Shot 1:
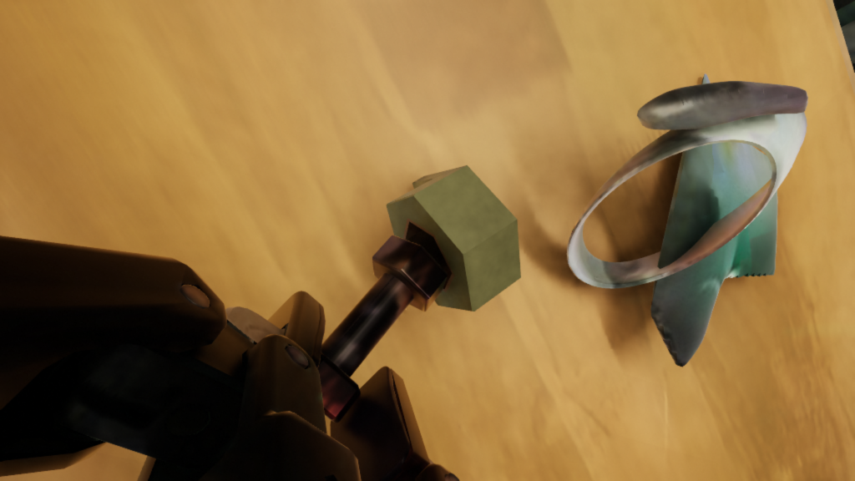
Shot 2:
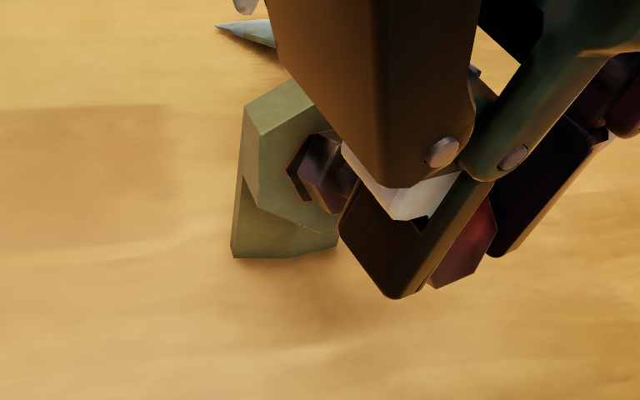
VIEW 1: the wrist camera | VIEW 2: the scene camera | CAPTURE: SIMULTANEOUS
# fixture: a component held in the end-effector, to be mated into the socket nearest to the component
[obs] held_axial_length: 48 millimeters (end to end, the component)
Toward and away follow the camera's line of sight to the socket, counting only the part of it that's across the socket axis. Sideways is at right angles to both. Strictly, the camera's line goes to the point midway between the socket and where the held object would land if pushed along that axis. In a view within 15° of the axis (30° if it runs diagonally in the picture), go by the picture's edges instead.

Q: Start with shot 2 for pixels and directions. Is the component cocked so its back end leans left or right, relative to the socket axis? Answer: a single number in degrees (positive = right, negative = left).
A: 15
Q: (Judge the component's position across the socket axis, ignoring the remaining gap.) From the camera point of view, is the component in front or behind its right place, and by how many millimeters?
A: In front, 3 mm
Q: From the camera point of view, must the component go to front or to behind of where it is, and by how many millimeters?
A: To behind, 3 mm
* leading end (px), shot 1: [420, 260]
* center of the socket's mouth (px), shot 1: [427, 255]
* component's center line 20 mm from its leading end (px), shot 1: [376, 312]
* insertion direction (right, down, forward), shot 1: [0.78, -0.48, 0.40]
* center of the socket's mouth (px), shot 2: [326, 167]
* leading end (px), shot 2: [330, 162]
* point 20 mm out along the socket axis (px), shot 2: [352, 204]
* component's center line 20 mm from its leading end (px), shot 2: [377, 191]
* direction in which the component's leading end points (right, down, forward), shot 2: [-0.57, -0.40, 0.72]
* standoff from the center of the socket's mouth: 4 mm
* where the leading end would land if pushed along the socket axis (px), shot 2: [325, 155]
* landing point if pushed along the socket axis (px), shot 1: [431, 253]
